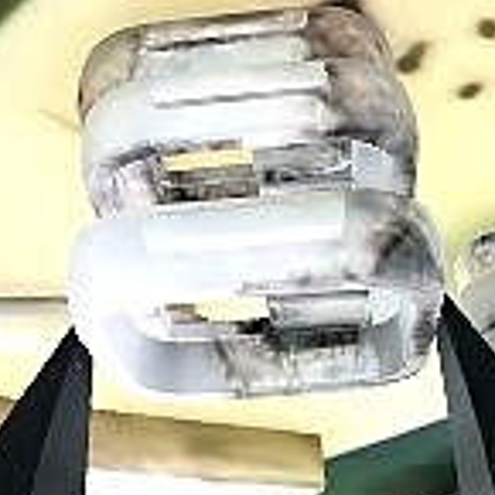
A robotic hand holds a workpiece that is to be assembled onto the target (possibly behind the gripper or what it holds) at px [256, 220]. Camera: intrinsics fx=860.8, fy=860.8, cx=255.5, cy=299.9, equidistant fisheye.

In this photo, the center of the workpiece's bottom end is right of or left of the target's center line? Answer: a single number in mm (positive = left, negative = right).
-0.1
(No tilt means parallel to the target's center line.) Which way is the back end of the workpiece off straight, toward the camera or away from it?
Away from the camera, by 4.3°.
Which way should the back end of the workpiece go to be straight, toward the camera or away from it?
Toward the camera, by 4.3°.
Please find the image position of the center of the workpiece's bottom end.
(260, 275)
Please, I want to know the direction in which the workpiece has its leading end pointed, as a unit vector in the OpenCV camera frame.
[-0.04, -0.90, 0.42]
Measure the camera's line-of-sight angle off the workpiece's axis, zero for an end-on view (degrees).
63.2 degrees
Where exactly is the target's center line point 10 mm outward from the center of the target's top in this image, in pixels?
(259, 277)
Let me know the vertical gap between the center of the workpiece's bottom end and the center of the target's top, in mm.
10.2 mm
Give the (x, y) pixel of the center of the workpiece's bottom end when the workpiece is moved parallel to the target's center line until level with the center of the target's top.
(256, 216)
